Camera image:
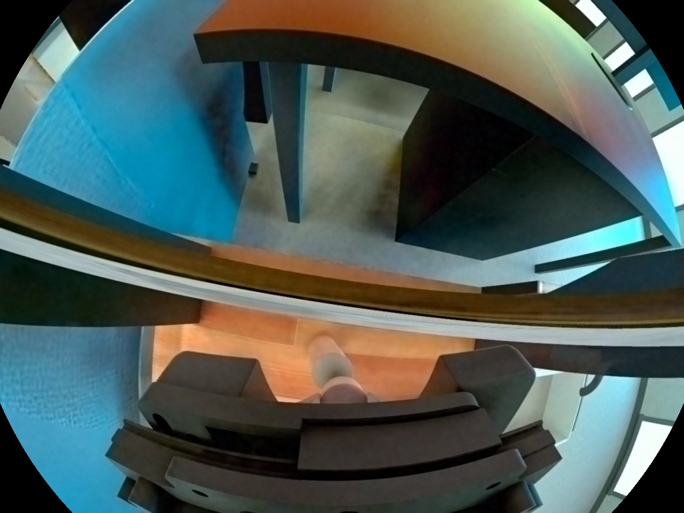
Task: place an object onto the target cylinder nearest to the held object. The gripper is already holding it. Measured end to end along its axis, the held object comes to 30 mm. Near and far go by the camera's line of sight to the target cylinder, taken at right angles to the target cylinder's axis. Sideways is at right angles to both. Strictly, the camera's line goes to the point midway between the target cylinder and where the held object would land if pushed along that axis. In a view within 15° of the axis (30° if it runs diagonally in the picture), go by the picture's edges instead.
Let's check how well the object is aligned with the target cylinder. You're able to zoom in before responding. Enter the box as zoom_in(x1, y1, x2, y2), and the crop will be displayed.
zoom_in(270, 310, 410, 450)
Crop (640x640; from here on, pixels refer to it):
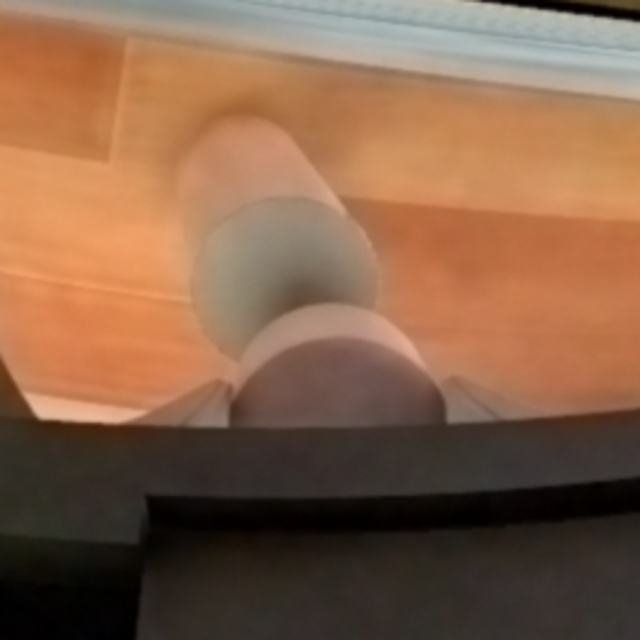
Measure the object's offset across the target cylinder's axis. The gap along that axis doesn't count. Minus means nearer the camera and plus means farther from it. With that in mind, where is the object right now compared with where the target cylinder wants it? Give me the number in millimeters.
+15.8 mm
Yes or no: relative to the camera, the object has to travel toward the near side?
Yes
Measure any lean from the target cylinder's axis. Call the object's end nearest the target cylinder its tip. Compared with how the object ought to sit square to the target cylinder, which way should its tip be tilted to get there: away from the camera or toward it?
Toward it
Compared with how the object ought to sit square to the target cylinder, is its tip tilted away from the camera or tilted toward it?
Away from the camera
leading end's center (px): (330, 394)
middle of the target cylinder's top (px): (286, 287)
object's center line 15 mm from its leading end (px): (334, 418)
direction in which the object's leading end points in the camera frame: [-0.04, 0.31, 0.95]
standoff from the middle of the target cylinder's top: 9.3 mm
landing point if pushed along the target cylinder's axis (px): (321, 373)
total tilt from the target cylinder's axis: 11°
